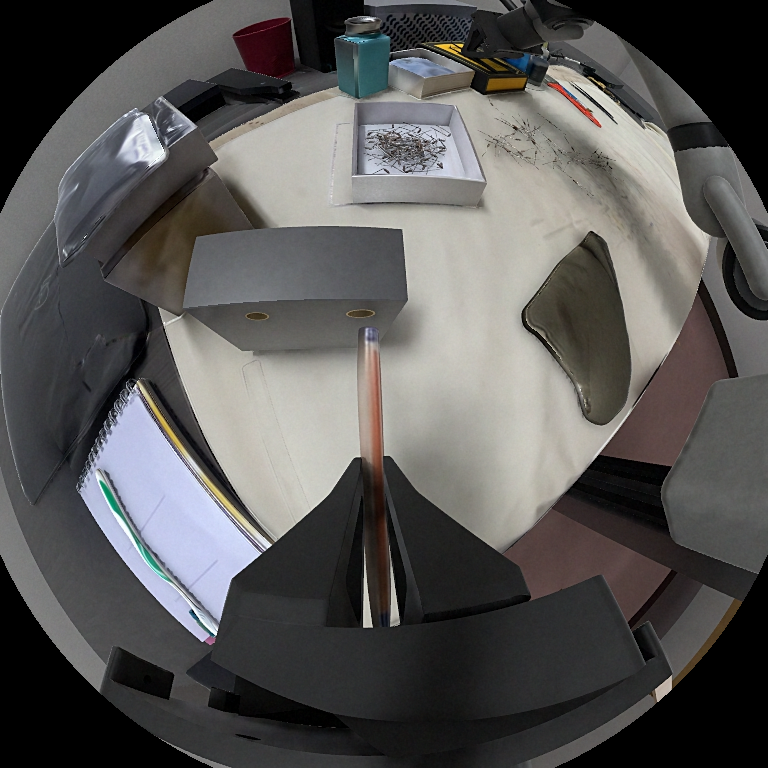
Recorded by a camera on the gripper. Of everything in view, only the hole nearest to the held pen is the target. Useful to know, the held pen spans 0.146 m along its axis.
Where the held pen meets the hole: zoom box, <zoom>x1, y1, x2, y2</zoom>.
<zoom>310, 300, 440, 430</zoom>
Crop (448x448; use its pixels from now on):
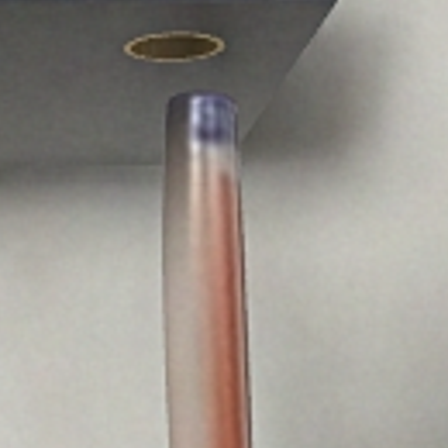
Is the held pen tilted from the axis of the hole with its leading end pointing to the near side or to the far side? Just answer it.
far side
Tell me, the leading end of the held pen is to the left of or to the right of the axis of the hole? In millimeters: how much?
right, 3 mm
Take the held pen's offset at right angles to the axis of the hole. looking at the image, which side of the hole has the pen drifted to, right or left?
right
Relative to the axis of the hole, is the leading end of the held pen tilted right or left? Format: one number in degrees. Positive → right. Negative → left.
0.5
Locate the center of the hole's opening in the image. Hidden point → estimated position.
(174,47)
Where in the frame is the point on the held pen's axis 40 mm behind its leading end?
(210,408)
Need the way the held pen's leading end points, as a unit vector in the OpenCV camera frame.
[-0.04, -0.97, 0.26]
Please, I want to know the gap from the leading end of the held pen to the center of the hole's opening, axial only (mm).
8 mm
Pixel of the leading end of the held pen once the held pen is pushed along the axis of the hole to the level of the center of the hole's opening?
(199,47)
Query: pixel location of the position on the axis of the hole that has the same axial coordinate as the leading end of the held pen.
(175,104)
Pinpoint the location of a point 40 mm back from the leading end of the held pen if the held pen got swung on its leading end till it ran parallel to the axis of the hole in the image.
(212,411)
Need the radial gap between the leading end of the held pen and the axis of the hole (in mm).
3 mm
